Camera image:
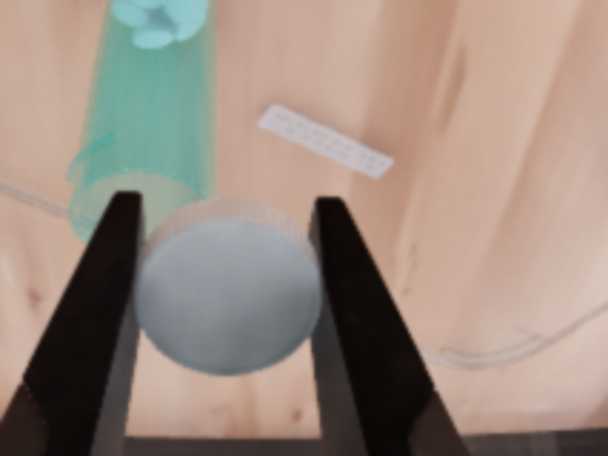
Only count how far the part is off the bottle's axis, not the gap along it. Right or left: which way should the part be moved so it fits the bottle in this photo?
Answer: left

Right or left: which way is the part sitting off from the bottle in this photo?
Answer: right

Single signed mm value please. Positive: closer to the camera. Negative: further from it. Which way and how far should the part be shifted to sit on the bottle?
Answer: -1.0

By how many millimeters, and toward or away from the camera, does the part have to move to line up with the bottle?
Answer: 1.0 mm away from the camera.

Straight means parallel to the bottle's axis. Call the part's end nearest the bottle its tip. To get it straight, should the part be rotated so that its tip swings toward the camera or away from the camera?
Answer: Toward the camera

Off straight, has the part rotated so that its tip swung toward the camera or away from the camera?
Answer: Away from the camera
